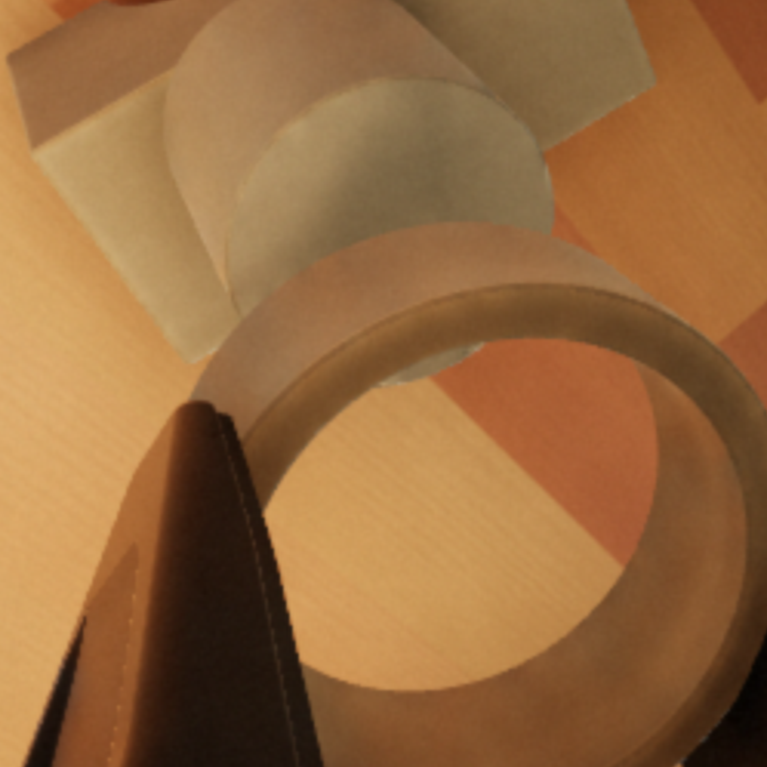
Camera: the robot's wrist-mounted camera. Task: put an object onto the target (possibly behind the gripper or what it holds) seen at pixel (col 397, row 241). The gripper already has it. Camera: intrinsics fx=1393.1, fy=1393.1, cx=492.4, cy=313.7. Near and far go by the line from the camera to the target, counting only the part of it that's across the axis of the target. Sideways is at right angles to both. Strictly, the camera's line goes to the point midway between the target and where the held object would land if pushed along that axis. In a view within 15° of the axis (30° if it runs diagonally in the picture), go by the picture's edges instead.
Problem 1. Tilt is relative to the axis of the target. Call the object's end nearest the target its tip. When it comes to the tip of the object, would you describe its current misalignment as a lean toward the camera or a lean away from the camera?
Away
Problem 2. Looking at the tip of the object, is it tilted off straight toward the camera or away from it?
Away
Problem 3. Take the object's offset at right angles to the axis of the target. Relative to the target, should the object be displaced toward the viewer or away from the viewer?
Toward the viewer
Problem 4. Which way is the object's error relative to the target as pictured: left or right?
Left
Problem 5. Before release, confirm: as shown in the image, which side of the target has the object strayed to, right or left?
Left
